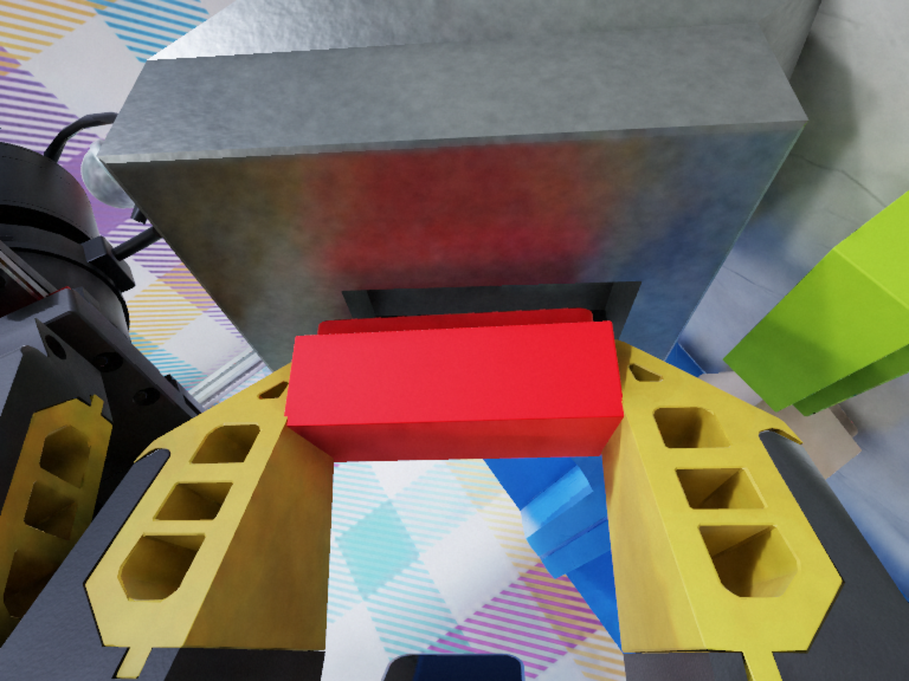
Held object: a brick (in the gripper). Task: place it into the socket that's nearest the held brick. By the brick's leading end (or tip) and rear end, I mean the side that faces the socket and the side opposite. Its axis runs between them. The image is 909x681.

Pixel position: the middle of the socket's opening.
(489, 325)
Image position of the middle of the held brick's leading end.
(456, 340)
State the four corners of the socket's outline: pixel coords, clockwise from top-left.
(340, 290), (642, 280), (612, 355), (371, 360)
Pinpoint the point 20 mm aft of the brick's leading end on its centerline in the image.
(457, 424)
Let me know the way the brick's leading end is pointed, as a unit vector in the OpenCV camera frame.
[0.00, -0.90, 0.43]
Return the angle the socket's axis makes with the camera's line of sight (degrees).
57.9°
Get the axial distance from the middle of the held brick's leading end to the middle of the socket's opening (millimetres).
5.6 mm
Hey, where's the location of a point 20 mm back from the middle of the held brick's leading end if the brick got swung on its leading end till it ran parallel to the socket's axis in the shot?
(456, 421)
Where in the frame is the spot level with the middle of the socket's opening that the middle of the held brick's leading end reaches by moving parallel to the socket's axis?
(457, 320)
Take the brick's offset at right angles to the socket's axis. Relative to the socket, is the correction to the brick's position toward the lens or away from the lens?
Away from the lens
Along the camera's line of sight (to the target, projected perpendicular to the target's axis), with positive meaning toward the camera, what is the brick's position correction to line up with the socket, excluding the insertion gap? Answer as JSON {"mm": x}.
{"mm": -2.7}
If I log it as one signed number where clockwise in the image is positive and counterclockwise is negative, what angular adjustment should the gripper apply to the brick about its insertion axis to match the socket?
2.2°
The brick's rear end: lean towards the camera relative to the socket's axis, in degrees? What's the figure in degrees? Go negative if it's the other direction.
-5.1
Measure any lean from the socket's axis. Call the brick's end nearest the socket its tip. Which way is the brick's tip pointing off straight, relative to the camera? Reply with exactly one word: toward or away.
toward
